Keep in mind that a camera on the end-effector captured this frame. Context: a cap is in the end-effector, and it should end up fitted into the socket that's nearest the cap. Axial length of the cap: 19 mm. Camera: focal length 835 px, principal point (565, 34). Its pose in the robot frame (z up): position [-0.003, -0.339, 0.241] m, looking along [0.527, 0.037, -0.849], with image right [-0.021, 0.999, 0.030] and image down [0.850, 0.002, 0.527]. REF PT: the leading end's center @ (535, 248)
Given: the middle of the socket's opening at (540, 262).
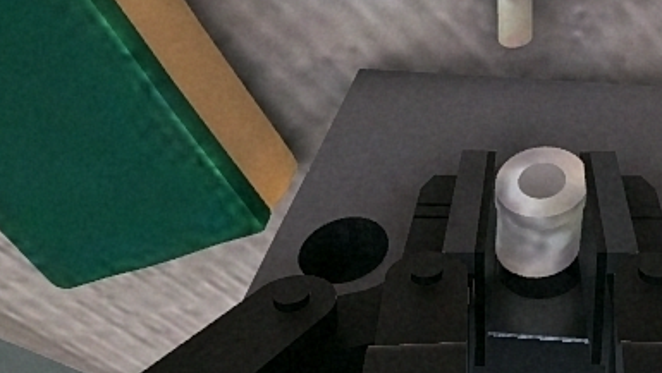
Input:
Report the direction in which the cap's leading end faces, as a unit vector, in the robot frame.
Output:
[1.00, -0.05, -0.03]

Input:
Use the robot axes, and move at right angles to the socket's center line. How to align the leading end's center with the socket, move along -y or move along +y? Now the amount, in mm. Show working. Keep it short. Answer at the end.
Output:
Move right ≈ 1.1 mm, along [0.00, 1.00, 0.01]
Move to the far side ≈ 3.8 mm, along [0.00, 0.01, -1.00]
y: 1.1 × 1.0 + 3.8 × 0.01 = 1.1 mm
Final answer: +y, 1.1 mm

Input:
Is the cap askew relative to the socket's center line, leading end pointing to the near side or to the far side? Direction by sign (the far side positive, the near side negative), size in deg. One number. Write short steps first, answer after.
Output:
If it were straight, the cap would be seen about 44° from end-on
It's seen about 42° from end-on
Its tail end leans 44 - 42 = 2° to the near side, so its leading end points to the far side
Final answer: +2

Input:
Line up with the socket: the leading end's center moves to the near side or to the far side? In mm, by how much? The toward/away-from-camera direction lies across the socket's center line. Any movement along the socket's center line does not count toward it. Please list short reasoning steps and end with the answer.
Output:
Leading end at (535, 248), socket at (540, 262)
Gap along the axis ≈ 8.1 mm
Pushed straight in, it lands at (535, 277)
Its miss has a component of 14.1 px to the near side
Scale that way ≈ 3.76 px/mm
Offset = 14.1 / 3.76 = 3.8 mm
Final answer: far side, 3.8 mm

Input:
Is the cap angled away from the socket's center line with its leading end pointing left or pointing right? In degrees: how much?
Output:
left, 3°

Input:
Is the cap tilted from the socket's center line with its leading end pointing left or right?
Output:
left

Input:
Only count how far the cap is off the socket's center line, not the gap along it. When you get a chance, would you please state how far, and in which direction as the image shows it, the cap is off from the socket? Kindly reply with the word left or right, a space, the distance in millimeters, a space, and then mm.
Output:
left 1.1 mm

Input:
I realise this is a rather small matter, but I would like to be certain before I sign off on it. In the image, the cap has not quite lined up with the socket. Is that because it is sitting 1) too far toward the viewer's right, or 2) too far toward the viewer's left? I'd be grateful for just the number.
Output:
2

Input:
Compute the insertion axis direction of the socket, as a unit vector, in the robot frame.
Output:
[1.00, 0.00, 0.00]

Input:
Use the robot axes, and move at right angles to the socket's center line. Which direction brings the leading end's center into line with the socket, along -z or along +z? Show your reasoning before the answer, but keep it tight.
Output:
Move right ≈ 1.1 mm, along [0.00, 1.00, 0.01]
Move to the far side ≈ 3.8 mm, along [0.00, 0.01, -1.00]
z: 1.1 × 0.01 + 3.8 × -1.0 = -3.8 mm
Final answer: -z
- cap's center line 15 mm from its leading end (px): (540, 193)
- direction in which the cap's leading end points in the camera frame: [-0.07, 0.83, 0.55]
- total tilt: 3°
